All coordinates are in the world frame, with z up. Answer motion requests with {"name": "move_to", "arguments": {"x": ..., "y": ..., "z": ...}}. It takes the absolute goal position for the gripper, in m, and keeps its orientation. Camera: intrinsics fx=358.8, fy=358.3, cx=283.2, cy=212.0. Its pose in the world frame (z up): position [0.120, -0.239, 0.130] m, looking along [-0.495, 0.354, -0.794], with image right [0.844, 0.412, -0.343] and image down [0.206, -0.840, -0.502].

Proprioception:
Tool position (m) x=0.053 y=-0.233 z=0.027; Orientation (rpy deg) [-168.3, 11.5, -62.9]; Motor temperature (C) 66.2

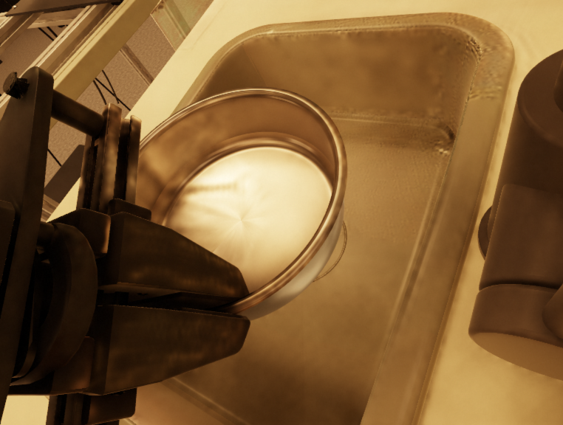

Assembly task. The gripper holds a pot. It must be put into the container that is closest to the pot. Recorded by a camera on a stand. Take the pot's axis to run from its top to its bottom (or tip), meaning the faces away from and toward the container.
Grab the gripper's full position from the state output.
x=0.053 y=-0.233 z=0.027

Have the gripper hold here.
{"name": "move_to", "arguments": {"x": 0.053, "y": -0.233, "z": 0.027}}
